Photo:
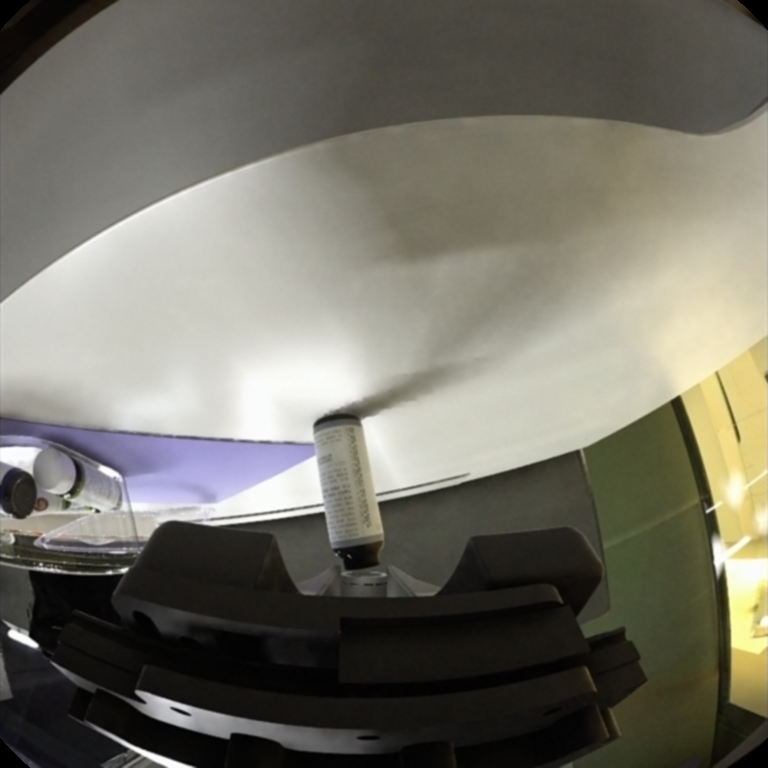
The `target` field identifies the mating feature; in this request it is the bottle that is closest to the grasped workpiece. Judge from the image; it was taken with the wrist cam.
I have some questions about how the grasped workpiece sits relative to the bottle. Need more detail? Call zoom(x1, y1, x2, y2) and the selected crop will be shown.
zoom(320, 520, 420, 620)
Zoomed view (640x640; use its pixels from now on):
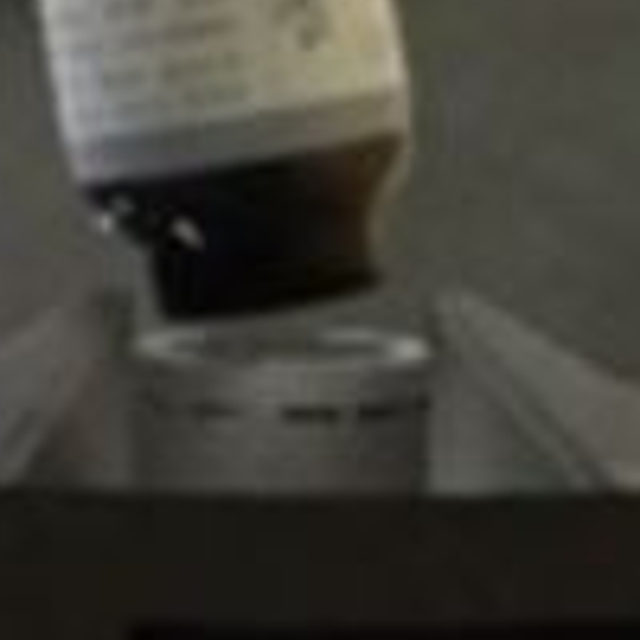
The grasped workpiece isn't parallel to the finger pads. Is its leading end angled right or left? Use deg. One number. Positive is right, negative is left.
0
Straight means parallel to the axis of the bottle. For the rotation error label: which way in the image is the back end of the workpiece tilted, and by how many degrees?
Left, 12°
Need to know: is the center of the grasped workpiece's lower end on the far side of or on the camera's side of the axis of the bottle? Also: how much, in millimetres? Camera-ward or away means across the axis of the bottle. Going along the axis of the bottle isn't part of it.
Can't tell exactly from this view: somewhere between 5.0 mm to the camera's side and 14.0 mm to the far side. I'd look again from closer, or from another side.
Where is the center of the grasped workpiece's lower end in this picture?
(281, 347)
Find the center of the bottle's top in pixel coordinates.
(273, 300)
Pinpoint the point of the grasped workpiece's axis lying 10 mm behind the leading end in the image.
(279, 482)
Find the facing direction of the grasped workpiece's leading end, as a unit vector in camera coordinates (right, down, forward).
[0.01, -0.92, 0.39]
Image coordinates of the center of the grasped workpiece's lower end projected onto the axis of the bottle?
(282, 348)
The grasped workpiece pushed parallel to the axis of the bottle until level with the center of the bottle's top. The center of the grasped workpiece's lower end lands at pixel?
(271, 300)
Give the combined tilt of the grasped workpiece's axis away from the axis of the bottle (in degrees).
12°
